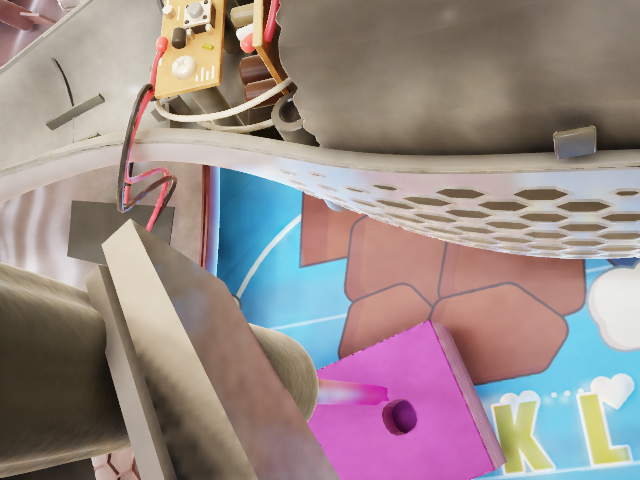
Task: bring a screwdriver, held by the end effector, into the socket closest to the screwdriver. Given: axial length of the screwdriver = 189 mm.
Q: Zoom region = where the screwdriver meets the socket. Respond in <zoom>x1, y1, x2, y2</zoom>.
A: <zoom>330, 330, 480, 480</zoom>
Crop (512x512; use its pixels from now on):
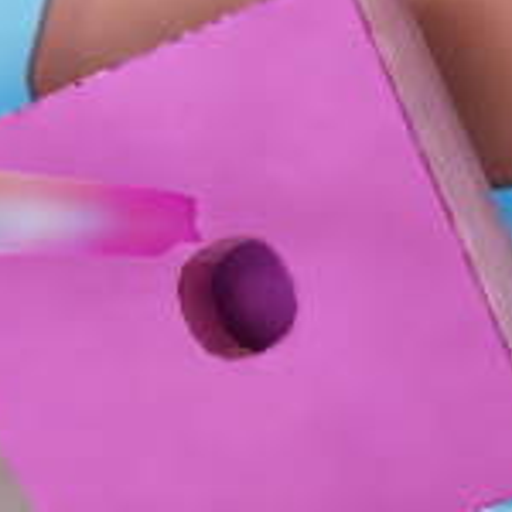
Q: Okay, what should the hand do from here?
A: Move the screwdriver 2.5 mm right and 5.3 mm down in the image. Then slide it straight in.
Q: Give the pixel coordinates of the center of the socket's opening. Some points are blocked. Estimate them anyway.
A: (236, 297)
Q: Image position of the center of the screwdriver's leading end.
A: (190, 224)
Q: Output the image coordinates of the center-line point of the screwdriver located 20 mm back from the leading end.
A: (114, 219)
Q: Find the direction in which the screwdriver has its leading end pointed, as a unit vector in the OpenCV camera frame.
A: [0.34, 0.21, 0.92]
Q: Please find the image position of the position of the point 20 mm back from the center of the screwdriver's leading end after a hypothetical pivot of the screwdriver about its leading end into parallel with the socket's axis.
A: (112, 224)
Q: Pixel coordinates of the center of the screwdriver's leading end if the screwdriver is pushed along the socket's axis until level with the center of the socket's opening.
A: (203, 224)
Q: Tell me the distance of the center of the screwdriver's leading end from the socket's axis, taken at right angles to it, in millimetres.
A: 5.9
